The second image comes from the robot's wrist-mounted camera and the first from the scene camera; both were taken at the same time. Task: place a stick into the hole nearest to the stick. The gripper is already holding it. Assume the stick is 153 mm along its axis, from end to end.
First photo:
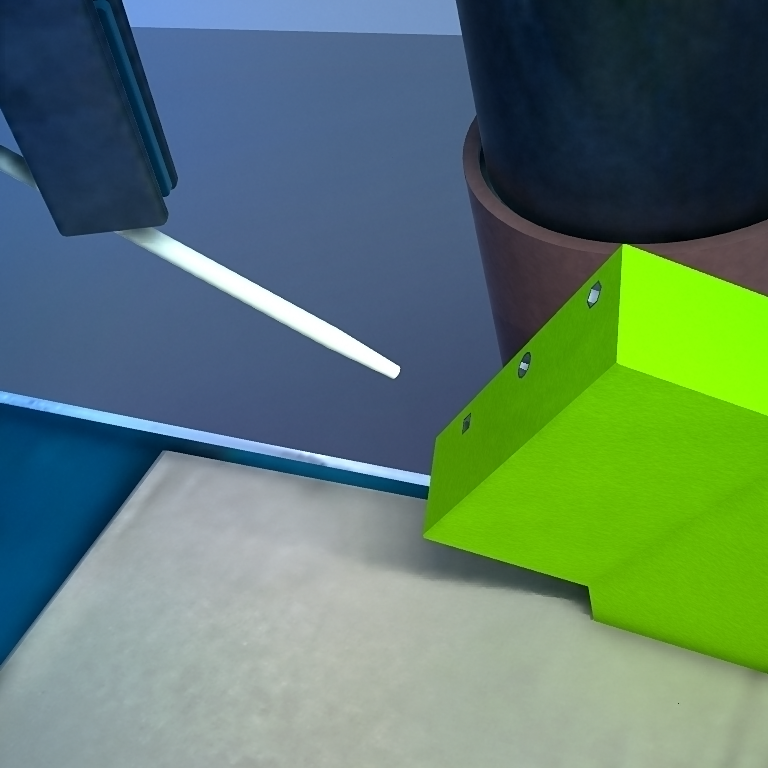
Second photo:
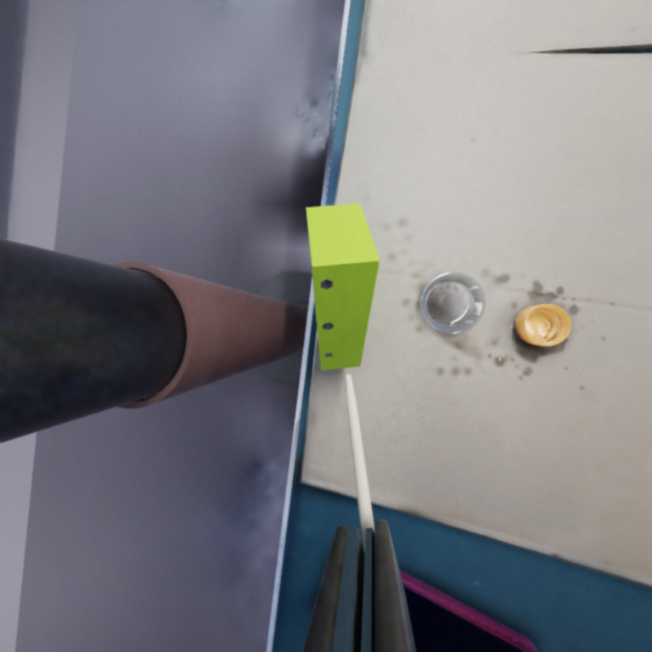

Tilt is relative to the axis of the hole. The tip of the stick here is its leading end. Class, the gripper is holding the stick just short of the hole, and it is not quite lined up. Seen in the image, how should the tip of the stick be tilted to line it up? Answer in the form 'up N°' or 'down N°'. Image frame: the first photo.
up 10°
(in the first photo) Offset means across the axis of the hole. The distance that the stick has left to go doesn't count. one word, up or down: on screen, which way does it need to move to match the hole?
up
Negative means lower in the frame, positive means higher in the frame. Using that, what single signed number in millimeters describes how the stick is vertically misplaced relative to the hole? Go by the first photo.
-11.1 mm
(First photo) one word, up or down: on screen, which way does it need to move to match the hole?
up
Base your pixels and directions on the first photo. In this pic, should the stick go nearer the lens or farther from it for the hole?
Nearer
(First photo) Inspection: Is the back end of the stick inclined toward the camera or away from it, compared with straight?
The back end is inclined 9° toward the camera.
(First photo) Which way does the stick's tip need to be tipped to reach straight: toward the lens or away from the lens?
Toward the lens, by 9°.
